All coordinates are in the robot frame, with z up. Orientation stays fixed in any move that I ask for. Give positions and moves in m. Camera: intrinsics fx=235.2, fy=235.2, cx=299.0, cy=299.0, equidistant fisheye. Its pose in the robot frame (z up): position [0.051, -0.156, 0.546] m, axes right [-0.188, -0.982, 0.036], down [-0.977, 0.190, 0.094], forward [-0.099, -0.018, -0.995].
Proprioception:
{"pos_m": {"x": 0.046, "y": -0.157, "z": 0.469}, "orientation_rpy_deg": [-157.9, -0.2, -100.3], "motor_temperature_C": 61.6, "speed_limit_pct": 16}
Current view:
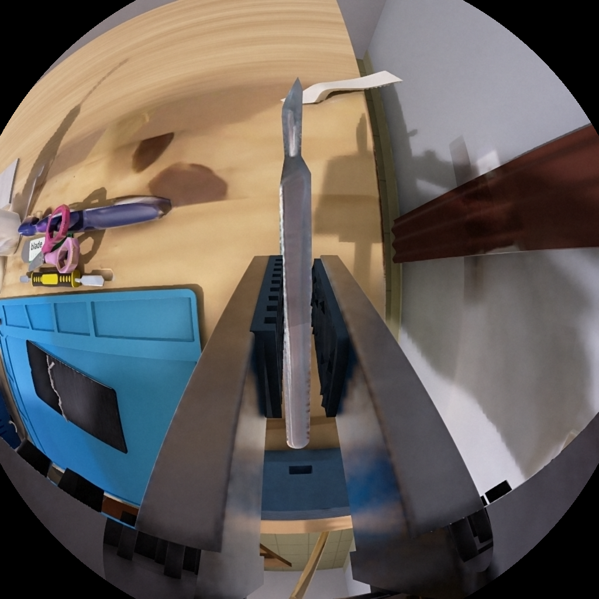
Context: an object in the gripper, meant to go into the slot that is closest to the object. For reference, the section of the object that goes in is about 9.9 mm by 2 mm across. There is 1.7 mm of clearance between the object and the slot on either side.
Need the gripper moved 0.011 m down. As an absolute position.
{"x": 0.046, "y": -0.157, "z": 0.458}
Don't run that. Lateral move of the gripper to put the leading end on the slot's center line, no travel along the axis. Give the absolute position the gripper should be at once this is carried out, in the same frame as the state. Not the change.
{"x": 0.046, "y": -0.159, "z": 0.467}
